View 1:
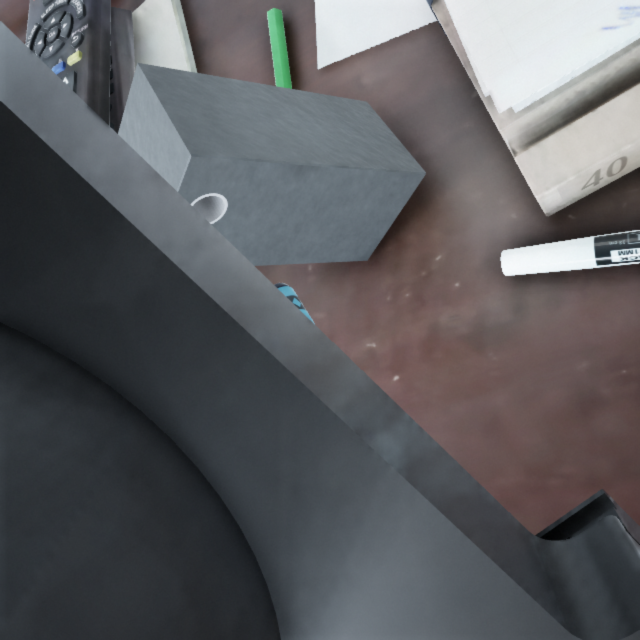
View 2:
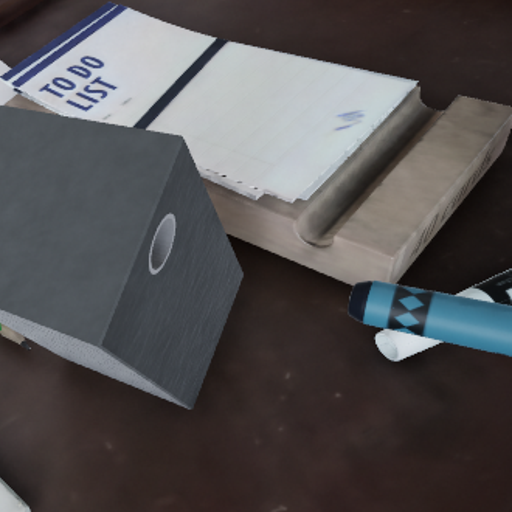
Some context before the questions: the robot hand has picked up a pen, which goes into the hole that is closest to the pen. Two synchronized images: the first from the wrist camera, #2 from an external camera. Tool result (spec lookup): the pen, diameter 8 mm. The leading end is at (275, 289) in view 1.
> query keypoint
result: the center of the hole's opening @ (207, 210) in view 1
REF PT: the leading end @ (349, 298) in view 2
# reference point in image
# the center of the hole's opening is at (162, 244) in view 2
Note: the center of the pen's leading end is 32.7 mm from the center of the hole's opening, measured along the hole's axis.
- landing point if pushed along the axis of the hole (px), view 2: (171, 249)
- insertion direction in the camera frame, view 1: [-0.46, -0.76, 0.46]
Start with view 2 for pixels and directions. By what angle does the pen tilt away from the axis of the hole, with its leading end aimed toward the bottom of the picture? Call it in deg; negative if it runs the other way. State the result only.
4
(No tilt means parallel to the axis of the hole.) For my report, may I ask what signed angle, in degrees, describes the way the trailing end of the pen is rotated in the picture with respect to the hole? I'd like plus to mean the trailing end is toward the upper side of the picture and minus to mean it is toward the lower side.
+4°
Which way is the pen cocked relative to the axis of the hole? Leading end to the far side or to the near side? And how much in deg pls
far side, 1°
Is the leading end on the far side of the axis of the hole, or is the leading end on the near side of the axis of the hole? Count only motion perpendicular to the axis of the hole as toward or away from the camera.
far side
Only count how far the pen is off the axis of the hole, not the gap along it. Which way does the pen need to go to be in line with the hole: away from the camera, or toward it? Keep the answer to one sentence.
It needs to go toward the camera.
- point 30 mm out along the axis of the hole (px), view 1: (249, 286)
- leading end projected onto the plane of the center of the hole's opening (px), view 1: (228, 207)
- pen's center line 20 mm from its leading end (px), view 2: (491, 327)
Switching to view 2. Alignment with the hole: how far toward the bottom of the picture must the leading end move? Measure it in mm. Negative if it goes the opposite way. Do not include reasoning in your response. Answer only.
-0.6
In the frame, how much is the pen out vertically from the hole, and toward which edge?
0.6 mm, toward the bottom edge
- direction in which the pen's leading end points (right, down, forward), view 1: [-0.46, -0.71, 0.53]
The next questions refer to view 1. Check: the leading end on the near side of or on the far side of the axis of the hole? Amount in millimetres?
far side, 3.6 mm
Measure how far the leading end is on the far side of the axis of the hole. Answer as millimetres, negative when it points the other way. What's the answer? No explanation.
3.6
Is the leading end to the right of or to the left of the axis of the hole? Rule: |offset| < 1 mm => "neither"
right
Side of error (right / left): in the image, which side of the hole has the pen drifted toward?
Right
